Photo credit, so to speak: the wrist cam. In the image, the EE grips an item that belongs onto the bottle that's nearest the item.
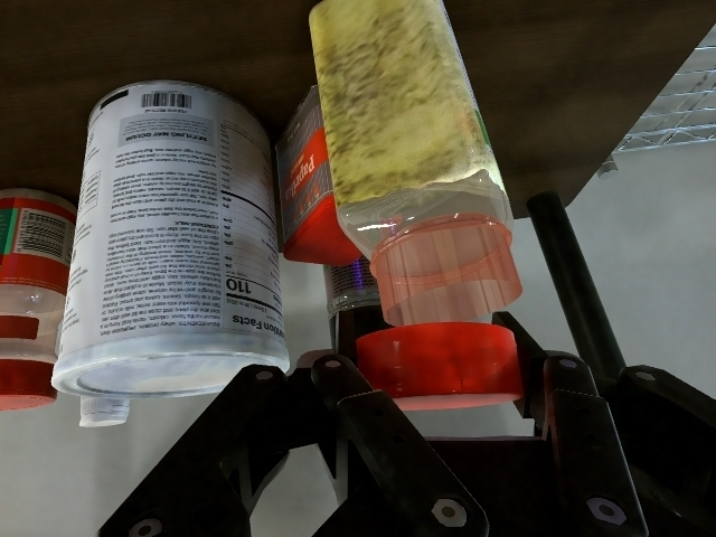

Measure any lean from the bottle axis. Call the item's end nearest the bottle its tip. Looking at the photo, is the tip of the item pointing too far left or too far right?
It's pointing too far right.
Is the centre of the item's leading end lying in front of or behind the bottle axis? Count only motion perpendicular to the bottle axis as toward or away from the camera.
Behind
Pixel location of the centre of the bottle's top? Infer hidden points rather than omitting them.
(440, 259)
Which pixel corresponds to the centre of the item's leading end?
(430, 343)
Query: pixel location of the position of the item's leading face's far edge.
(435, 357)
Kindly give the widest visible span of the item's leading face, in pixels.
162
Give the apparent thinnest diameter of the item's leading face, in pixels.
35
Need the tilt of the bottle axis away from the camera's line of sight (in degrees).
68
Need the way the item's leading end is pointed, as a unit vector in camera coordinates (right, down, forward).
[-0.04, -0.92, 0.38]
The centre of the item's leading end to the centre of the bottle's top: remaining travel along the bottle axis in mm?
29 mm
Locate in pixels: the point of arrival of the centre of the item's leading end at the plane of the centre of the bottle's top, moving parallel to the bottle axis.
(414, 267)
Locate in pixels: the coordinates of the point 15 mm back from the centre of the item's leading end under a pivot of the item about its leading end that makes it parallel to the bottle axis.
(439, 387)
